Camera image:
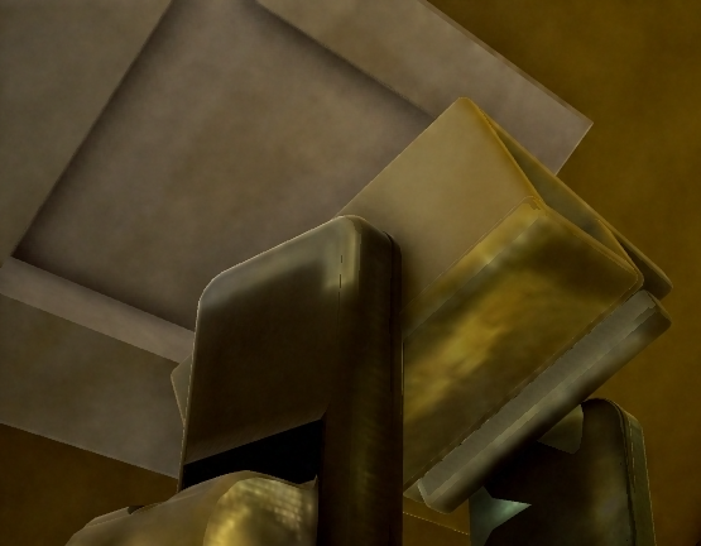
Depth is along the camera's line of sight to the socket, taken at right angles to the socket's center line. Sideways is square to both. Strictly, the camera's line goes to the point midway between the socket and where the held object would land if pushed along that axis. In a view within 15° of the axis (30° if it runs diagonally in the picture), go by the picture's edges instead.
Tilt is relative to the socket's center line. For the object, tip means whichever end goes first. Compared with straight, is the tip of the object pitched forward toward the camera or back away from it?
The tip is pitched forward toward the camera.
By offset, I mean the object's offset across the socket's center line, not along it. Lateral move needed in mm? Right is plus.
-10.5 mm
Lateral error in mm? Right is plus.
10.5 mm
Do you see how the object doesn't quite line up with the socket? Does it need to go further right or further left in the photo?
It needs to go further left.
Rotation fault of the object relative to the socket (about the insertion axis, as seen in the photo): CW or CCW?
CW
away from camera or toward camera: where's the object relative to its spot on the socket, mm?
away from camera, 11.2 mm
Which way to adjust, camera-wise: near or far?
Near.
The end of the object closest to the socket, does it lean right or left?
It leans right.
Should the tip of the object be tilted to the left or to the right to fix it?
The tip should be tilted to the left.
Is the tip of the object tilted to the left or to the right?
The tip is tilted to the right.
